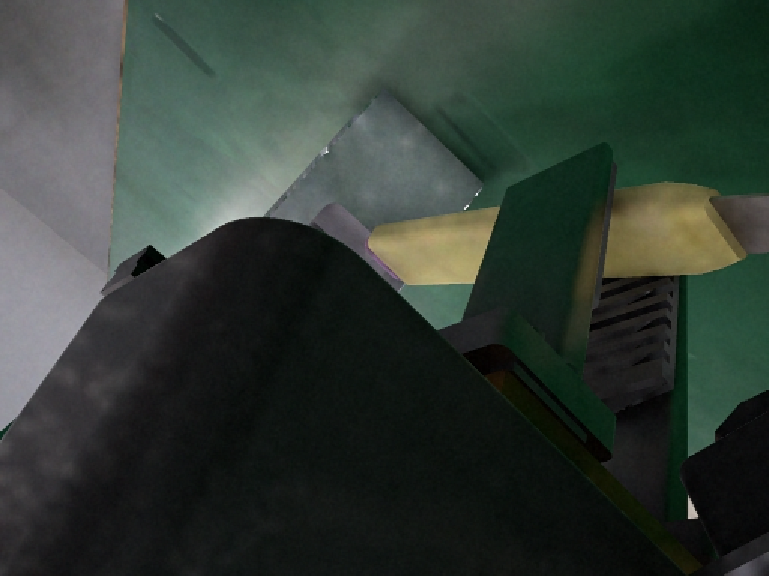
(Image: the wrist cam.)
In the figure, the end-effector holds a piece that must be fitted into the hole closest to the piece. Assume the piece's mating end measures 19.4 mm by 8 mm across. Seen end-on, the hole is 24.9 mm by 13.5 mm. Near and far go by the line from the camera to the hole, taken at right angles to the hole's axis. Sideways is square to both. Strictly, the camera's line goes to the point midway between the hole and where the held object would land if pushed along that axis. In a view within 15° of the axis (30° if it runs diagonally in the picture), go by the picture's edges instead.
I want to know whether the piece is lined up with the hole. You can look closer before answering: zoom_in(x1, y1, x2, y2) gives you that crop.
zoom_in(220, 100, 510, 390)
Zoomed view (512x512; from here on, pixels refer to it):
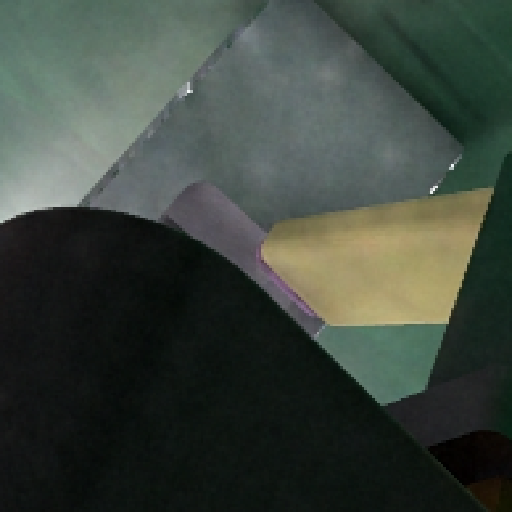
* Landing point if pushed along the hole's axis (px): x=282, y=277
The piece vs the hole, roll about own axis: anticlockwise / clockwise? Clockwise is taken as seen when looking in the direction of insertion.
Anticlockwise
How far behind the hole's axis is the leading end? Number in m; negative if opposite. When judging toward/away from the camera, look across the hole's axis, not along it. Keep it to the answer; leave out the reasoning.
0.007
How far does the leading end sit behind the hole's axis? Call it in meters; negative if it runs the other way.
0.007
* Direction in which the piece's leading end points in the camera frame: [-0.55, 0.02, 0.83]
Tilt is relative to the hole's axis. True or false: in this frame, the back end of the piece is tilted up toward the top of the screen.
False
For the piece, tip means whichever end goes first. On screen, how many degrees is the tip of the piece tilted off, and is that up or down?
9°, up
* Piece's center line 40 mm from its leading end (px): x=450, y=260
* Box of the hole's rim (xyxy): [155, 182, 302, 328]
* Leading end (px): x=288, y=275
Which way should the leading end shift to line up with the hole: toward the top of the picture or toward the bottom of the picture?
Up
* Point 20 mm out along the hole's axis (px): x=268, y=237
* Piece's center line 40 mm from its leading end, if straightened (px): x=383, y=240
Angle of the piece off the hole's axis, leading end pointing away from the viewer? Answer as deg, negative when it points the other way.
-13
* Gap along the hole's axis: 0.003 m
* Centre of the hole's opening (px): x=230, y=255
